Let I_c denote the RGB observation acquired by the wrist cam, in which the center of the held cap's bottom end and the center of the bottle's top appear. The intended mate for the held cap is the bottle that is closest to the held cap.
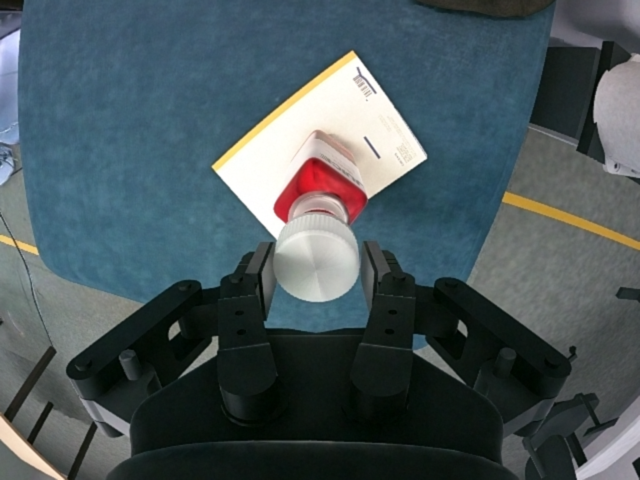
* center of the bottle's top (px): [318, 234]
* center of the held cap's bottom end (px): [317, 248]
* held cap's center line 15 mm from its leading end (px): [316, 265]
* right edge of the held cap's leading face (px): [357, 249]
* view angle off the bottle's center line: 27°
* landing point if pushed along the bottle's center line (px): [318, 221]
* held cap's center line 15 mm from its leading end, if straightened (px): [316, 264]
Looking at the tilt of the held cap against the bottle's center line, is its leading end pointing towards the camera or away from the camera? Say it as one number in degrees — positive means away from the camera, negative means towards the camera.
-2
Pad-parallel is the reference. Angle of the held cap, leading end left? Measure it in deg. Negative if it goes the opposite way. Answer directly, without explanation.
0
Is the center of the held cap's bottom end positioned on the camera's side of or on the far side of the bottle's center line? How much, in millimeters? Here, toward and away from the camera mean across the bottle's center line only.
camera's side, 8.6 mm
